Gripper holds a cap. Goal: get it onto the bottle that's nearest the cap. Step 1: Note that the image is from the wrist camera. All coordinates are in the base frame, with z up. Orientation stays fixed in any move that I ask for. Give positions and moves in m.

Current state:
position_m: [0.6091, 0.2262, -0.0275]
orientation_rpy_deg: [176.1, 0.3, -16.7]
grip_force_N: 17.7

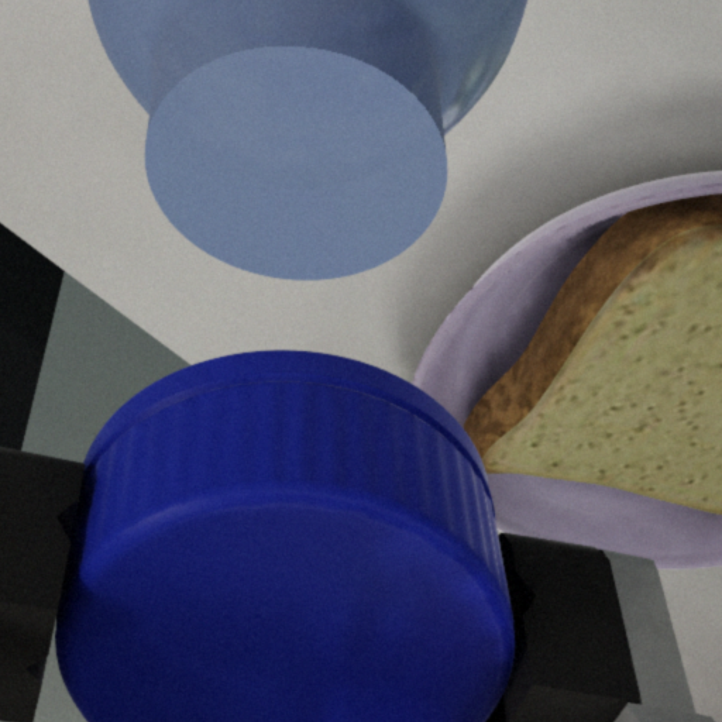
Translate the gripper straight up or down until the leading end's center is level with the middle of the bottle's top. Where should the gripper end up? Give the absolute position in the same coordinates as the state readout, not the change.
[0.6091, 0.2262, -0.0629]
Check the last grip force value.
17.7 N
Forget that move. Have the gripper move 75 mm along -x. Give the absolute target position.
[0.5341, 0.2262, -0.0275]
